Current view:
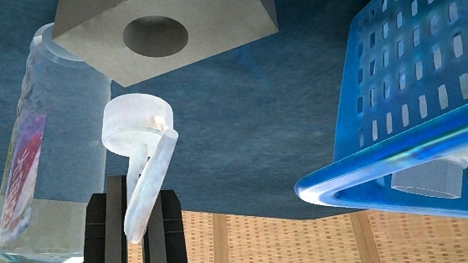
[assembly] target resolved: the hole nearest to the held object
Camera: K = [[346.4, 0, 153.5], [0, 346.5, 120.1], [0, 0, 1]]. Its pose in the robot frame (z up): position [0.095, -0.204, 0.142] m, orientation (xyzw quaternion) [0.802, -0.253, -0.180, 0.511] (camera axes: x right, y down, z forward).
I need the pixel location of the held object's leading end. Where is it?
(138,110)

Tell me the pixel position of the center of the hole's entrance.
(155,38)

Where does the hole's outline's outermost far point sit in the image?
(154,57)

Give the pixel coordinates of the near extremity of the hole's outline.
(157,15)

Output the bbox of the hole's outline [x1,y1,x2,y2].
[122, 15, 188, 57]

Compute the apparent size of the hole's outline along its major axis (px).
66 px

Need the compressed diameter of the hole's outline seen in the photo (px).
42 px

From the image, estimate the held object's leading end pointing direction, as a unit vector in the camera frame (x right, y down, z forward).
[0.00, -0.88, 0.48]

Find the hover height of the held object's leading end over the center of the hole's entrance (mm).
38 mm

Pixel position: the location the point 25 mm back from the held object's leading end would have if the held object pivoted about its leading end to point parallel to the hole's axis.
(135,163)

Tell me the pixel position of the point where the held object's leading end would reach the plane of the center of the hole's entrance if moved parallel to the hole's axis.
(142,41)

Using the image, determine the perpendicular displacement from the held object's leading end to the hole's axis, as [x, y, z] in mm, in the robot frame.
[6.8, -1.8, 0.0]

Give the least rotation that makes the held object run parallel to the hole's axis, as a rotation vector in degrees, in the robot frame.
[2, -4, 0]

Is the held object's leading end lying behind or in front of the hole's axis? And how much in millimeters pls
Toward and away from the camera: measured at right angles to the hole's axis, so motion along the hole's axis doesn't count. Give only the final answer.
behind, 3 mm

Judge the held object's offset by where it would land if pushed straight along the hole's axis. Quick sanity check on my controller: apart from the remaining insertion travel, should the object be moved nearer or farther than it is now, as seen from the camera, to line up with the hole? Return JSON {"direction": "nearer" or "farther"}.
{"direction": "nearer"}

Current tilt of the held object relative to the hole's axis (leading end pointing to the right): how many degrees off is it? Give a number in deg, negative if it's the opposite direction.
-2

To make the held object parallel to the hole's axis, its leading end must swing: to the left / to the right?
right

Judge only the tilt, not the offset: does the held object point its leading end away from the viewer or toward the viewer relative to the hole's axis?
away

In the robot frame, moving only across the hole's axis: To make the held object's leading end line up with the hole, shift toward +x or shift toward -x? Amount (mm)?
+x, 7 mm

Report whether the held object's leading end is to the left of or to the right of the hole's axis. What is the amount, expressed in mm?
left, 6 mm

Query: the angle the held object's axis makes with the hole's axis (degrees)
5°
